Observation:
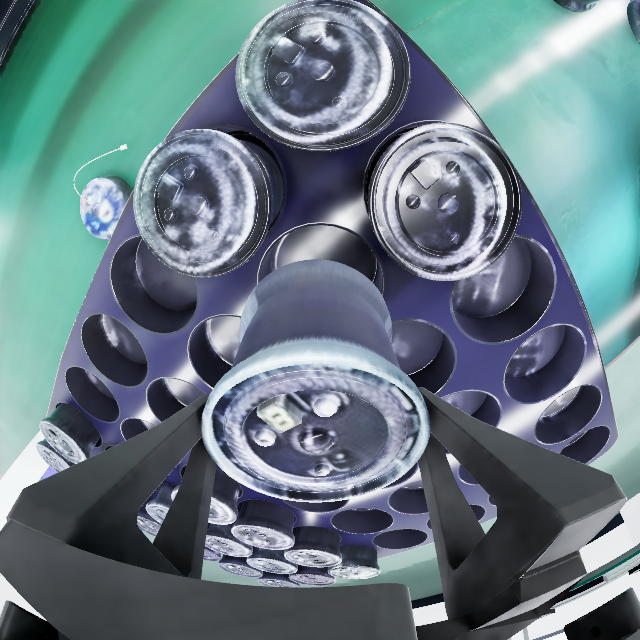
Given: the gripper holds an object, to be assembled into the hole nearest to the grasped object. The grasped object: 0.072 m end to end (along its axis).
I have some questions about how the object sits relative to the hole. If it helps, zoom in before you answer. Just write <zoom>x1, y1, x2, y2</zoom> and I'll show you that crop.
<zoom>120, 170, 460, 510</zoom>
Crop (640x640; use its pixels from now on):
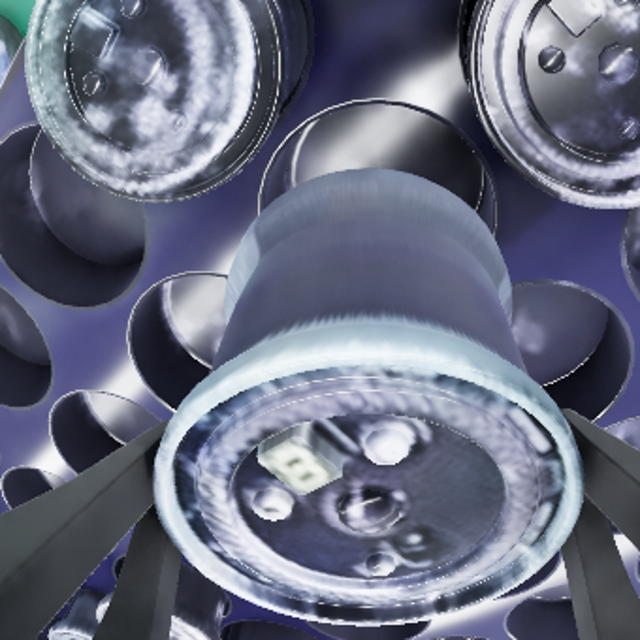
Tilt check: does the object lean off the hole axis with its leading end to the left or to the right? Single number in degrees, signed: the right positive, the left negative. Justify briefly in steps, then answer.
Leading end at [368, 296]
50 mm back along its center line: [368, 434]
If it were straight, that would be at [343, 431]
The difference has a component of 24.7 px to the right
At about 5.27 px/mm, that's 24.7 / 5.27 = 4.7 mm
Its back end leans asin(4.7 / 50) = 5° that way, so its leading end points to the left
=> -5
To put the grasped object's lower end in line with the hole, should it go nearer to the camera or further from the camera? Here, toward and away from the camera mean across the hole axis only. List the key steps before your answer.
Leading end at [368, 296], hole at [377, 219]
Gap along the axis ≈ 39.4 mm
Pushed straight in, it lands at [380, 232]
Its miss has a component of 11.9 px further from the camera
Scale that way ≈ 2.92 px/mm
Offset = 11.9 / 2.92 = 4.1 mm
=> Nearer
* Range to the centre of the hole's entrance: 19.1 cm
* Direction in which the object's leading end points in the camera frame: [-0.01, -0.50, 0.86]
